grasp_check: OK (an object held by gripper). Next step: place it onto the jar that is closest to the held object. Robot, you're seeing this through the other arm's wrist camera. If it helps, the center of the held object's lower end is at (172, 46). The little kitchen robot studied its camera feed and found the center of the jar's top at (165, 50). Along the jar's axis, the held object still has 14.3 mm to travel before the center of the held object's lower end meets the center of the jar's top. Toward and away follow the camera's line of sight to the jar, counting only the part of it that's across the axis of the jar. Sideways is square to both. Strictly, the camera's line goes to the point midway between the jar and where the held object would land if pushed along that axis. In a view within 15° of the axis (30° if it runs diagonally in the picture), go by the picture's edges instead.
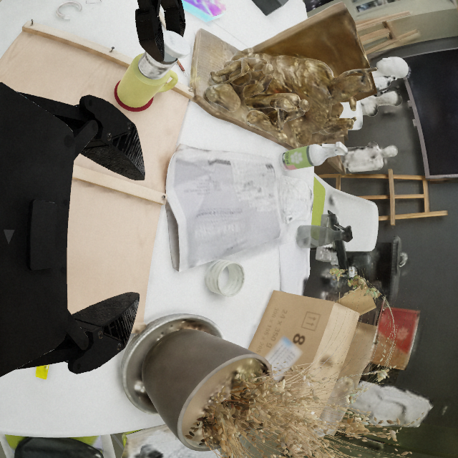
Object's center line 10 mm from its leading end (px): (176, 42)
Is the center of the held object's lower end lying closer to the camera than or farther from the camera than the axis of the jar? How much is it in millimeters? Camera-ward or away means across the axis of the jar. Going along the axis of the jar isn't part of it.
Can't tell exactly from this view: somewhere between 2 mm closer and 9 mm farther. A closer look or another angle would help.
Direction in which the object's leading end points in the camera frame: [-0.72, 0.18, 0.67]
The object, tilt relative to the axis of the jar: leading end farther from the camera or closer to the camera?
Closer
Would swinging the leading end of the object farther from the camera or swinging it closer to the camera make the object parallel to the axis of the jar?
Farther
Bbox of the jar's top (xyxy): [151, 39, 179, 62]
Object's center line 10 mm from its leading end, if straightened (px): (175, 42)
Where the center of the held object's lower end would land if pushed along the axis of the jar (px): (168, 50)
